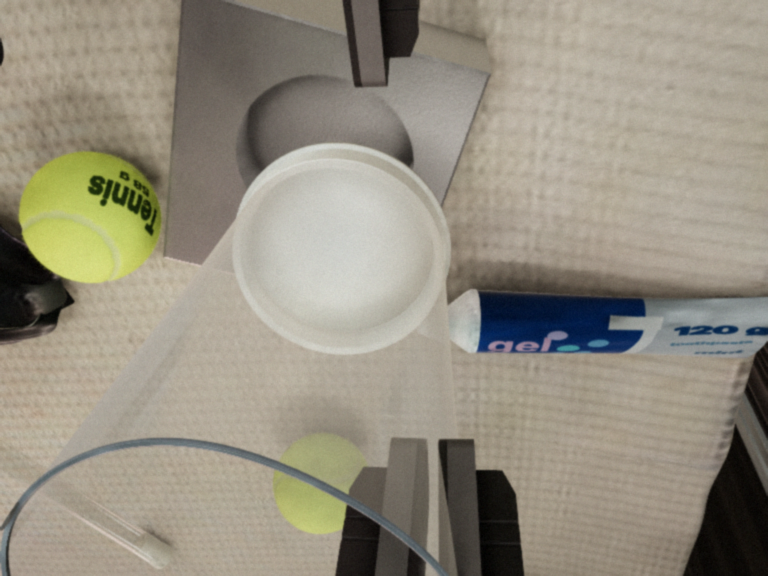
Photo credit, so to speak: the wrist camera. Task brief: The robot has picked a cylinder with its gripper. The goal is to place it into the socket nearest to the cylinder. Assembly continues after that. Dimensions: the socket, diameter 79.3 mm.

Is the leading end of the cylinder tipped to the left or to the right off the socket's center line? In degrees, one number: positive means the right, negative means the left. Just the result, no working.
4

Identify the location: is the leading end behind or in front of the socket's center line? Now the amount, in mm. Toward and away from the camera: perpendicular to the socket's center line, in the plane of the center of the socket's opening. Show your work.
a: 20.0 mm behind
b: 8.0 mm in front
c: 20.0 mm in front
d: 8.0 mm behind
Leading end at (342, 248), socket at (324, 162)
Gap along the axis ≈ 72.2 mm
Pushed straight in, it lands at (361, 154)
Its miss has a component of 16.1 px toward the viewer
Scale that way ≈ 2.02 px/mm
Offset = 16.1 / 2.02 = 8.0 mm
So: b

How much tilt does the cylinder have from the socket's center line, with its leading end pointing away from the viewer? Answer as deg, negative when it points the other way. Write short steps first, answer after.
If it were straight, the cylinder would be seen about 35° from end-on
It's seen about 24° from end-on
Its tail end leans 35 - 24 = 11° toward the viewer, so its leading end points away from the viewer
So: 11
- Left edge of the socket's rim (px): (236, 139)
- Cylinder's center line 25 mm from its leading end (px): (331, 277)
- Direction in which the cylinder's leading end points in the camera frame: [0.08, -0.44, 0.89]
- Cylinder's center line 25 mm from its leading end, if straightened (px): (333, 291)
